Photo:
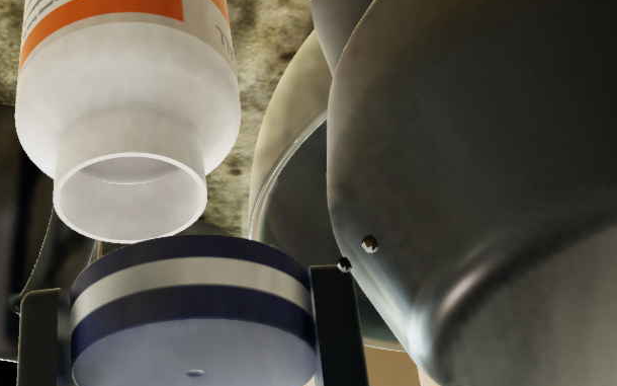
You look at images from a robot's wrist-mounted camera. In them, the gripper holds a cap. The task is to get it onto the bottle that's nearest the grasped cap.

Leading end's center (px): x=190, y=296
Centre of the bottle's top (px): x=130, y=201
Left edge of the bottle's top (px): x=52, y=205
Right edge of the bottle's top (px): x=208, y=197
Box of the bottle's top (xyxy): [52, 152, 207, 243]
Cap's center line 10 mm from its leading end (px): x=193, y=353
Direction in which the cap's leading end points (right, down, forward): [-0.03, -0.79, 0.61]
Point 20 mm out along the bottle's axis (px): x=132, y=286
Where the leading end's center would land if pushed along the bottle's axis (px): x=180, y=152
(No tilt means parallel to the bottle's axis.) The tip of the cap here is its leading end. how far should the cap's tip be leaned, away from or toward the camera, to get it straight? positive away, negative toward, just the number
+1.5°
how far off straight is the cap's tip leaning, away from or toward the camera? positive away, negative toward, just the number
-1.5°
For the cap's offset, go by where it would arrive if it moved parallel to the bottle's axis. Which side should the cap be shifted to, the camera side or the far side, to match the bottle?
The far side, 15.1 mm.
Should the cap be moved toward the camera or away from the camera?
away from the camera
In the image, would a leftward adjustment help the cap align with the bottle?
Yes
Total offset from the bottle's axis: 18.2 mm
